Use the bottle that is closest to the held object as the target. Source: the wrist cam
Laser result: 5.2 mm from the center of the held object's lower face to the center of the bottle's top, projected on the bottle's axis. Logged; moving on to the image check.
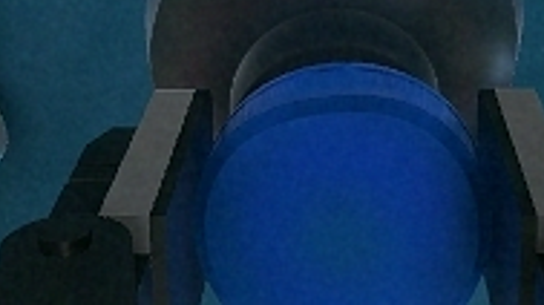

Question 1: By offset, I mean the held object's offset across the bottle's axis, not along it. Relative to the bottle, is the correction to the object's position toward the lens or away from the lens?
Toward the lens
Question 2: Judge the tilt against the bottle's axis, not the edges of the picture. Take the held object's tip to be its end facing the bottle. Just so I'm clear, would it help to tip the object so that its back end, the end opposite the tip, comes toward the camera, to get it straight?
No
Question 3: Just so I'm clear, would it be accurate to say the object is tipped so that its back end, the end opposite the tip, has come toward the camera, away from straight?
Yes
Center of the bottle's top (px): [336, 153]
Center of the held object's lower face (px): [344, 189]
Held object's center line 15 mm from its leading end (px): [345, 233]
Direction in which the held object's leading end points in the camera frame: [-0.01, -0.08, 1.00]
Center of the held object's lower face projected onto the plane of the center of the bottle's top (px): [343, 169]
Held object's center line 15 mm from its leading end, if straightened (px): [347, 254]
